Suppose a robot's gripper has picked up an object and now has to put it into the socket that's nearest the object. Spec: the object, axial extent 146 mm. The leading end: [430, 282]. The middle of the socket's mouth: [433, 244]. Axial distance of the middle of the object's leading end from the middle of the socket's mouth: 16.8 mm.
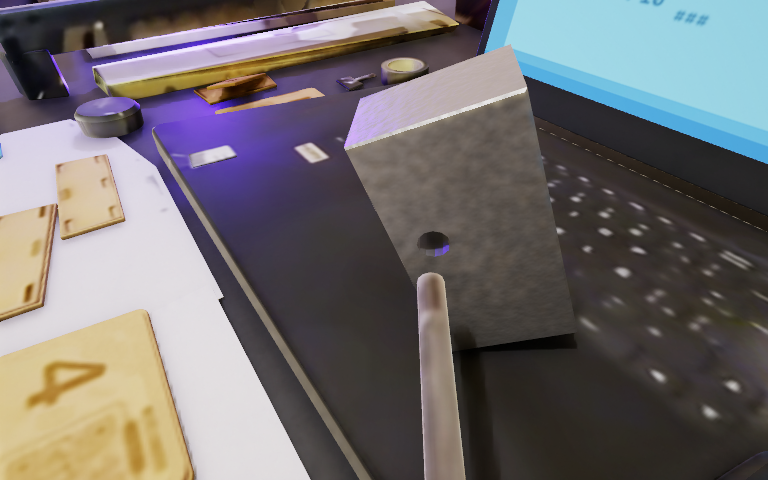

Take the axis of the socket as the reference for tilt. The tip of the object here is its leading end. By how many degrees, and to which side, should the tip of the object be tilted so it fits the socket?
4° to the right
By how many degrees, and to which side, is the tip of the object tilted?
4° to the left
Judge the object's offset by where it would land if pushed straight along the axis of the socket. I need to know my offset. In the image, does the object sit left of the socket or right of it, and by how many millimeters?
Left of it, 0.7 mm
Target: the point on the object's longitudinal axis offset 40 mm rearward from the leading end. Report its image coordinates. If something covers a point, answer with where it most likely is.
[440, 411]
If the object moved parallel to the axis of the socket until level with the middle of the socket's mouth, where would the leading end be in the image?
[431, 244]
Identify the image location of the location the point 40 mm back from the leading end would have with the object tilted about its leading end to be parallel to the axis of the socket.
[427, 411]
